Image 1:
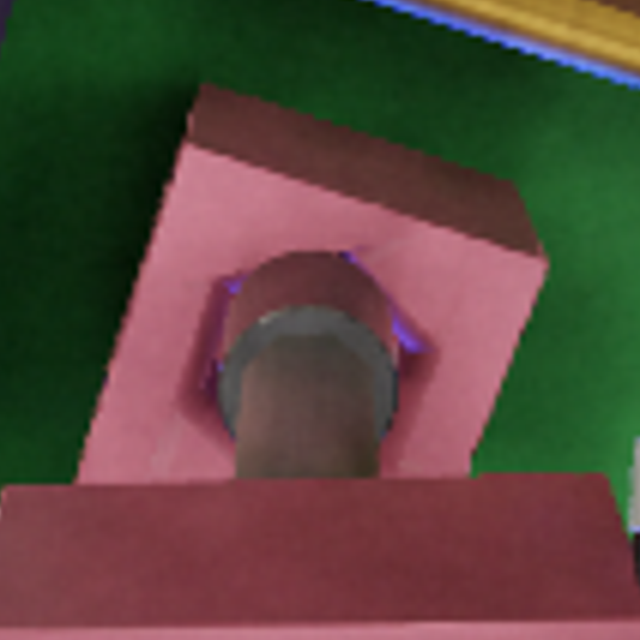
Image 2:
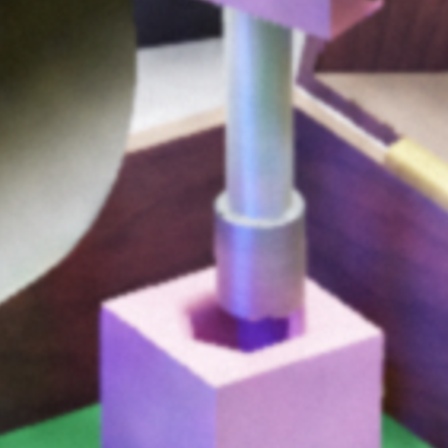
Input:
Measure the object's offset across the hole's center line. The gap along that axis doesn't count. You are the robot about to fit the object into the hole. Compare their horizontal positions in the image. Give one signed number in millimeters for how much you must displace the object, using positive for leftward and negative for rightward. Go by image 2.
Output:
+2.4 mm

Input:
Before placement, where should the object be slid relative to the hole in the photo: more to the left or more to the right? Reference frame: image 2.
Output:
It should be slid more to the left.

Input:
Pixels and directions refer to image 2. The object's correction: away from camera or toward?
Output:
Toward the camera.

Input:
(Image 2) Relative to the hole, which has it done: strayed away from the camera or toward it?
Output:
away
